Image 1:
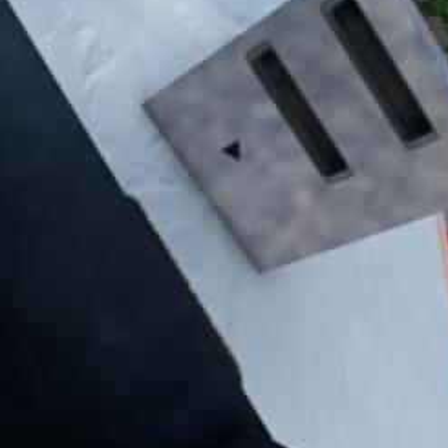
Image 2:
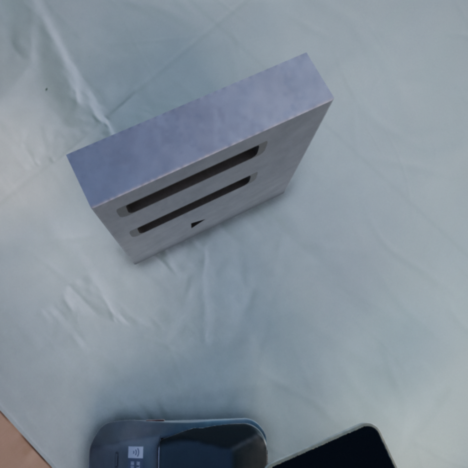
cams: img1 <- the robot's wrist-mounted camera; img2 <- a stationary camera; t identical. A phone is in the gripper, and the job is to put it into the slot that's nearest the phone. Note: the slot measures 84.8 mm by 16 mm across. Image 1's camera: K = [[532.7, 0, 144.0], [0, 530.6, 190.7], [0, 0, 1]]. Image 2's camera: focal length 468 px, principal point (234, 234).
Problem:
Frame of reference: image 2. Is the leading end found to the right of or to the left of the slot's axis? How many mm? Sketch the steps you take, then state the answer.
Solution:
Leading end at (316, 442), slot at (195, 204)
Gap along the axis ≈ 170.6 mm
Pushed straight in, it lands at (193, 206)
Its miss has a component of 2.0 px to the left
Scale that way ≈ 1.46 px/mm
Offset = 2.0 / 1.46 = 1.4 mm
Answer: 1.4 mm left
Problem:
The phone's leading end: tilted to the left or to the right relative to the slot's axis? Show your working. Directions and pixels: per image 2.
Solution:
Leading end at (316, 442)
10 mm back along its center line: (323, 459)
If it were straight, that would be at (324, 458)
The difference has a component of 1.5 px to the left
At about 1.63 px/mm, that's 1.5 / 1.63 = 0.9 mm
Its back end leans asin(0.9 / 10) = 5° that way, so its leading end points to the right
Answer: Right
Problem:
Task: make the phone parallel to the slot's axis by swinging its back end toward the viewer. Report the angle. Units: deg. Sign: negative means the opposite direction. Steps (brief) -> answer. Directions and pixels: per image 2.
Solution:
Leading end at (316, 442)
10 mm back along its center line: (323, 459)
If it were straight, that would be at (324, 458)
The difference has a component of 0.9 px toward the viewer
At about 0.52 px/mm, that's 0.9 / 0.52 = 1.7 mm
Its back end leans asin(1.7 / 10) = 10° that way, so its leading end points away from the viewer
Answer: -10
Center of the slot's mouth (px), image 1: (298, 115)
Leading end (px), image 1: (180, 286)
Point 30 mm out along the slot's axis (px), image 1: (286, 134)
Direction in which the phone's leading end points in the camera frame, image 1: [0.40, -0.30, 0.87]
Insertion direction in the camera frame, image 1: [0.45, -0.45, 0.77]
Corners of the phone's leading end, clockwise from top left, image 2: (262, 465), (364, 420), (369, 420), (264, 466)
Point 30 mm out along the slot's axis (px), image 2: (215, 243)
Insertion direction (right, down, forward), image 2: [-0.46, -0.87, 0.18]
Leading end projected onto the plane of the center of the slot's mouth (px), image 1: (296, 114)
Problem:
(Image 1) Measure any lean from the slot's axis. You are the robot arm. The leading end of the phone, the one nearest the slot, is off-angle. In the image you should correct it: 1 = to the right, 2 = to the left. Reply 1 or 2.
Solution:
1
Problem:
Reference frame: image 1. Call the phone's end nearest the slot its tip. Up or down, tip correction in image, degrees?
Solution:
Up 11°
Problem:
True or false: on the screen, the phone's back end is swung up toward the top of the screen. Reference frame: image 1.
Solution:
True
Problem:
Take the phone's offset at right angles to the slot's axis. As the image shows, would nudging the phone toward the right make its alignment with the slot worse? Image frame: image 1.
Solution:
No
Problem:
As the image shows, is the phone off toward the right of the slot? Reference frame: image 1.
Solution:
No
